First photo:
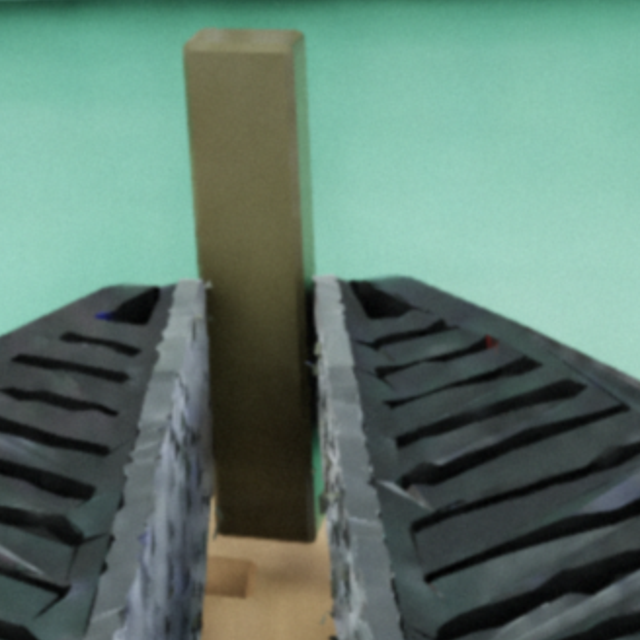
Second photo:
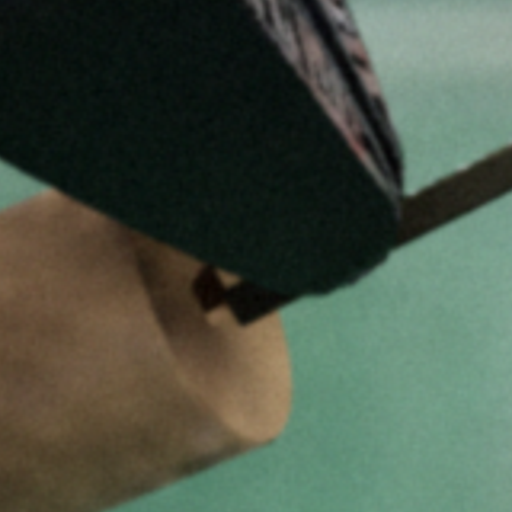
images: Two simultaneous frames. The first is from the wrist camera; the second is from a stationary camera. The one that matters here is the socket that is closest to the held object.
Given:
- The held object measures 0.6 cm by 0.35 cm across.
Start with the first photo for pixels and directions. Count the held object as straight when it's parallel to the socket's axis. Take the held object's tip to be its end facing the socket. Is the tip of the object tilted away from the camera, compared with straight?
Yes
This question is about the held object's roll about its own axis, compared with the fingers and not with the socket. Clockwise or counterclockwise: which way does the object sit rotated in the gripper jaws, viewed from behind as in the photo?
Clockwise
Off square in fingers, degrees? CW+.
+14°
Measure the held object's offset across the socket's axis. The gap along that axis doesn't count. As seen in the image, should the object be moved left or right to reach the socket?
Left
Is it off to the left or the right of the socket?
right
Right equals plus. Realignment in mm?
-4.0 mm
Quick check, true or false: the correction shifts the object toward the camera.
True
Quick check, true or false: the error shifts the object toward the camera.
False
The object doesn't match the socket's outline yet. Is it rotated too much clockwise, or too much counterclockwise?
It's rotated too much clockwise.
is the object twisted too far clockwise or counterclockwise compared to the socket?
clockwise
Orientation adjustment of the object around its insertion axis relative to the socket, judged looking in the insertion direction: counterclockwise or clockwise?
counterclockwise
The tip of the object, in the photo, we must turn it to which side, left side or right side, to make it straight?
left
